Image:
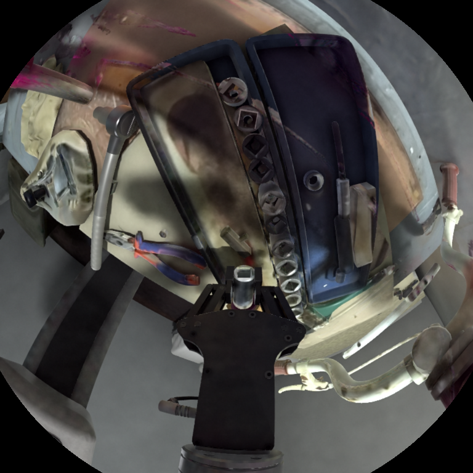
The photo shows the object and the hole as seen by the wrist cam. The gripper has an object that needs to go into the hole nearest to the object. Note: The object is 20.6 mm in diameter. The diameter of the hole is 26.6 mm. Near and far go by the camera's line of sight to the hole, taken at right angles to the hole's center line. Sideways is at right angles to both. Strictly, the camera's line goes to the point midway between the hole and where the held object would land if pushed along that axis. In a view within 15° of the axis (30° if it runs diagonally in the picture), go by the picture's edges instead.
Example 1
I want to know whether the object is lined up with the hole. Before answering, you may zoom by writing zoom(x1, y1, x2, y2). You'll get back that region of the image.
zoom(180, 240, 280, 340)
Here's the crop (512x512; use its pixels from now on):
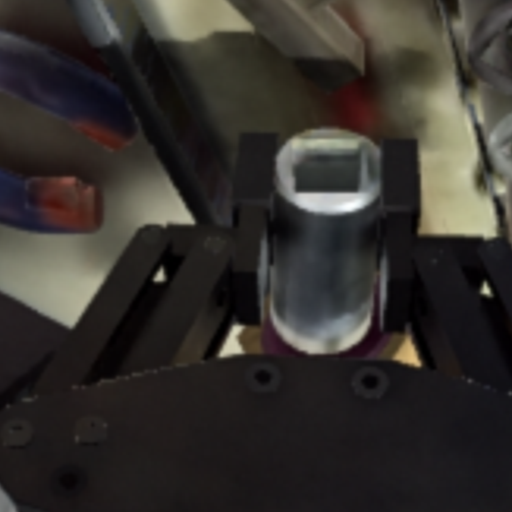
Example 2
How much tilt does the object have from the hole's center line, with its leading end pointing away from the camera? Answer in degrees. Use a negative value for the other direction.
+12
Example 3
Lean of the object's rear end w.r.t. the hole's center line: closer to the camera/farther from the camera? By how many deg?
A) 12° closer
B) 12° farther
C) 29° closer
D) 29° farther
A
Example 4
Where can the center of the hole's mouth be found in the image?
(328, 323)
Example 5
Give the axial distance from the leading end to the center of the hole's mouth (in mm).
4
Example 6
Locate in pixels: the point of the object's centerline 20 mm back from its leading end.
(324, 255)
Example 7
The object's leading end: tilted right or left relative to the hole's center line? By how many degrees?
19° left
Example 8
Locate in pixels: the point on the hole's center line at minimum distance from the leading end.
(321, 313)
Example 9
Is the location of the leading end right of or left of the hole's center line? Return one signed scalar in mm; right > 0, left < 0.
0
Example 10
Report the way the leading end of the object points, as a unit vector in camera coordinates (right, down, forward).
[-0.01, 0.82, 0.57]
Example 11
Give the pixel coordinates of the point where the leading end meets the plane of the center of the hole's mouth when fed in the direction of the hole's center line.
(327, 325)
